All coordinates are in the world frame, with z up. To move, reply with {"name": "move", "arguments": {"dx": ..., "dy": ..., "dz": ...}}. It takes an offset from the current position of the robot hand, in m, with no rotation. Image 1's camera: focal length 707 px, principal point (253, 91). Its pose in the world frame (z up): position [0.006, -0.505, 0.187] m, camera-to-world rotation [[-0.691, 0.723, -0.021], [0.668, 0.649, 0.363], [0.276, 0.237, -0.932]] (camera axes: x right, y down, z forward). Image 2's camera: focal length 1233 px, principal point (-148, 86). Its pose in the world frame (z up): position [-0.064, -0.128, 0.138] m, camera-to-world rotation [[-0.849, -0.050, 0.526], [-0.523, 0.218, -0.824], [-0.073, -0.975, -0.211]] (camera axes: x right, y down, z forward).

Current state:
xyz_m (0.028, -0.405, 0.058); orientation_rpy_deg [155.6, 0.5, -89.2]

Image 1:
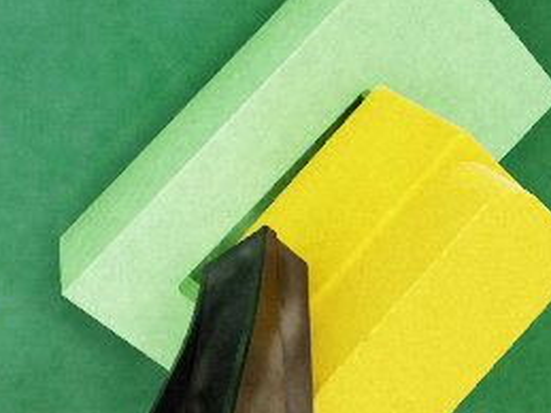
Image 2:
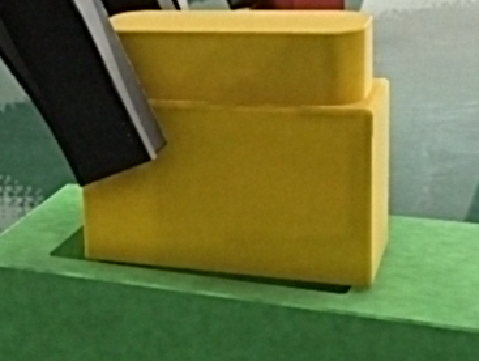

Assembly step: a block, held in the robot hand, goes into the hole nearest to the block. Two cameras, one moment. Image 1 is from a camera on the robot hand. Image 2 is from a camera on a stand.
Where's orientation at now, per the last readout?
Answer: [155.6, 0.5, -89.2]
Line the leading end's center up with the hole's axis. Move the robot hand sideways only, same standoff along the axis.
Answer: {"name": "move", "arguments": {"dx": 0.006, "dy": 0.000, "dz": 0.000}}
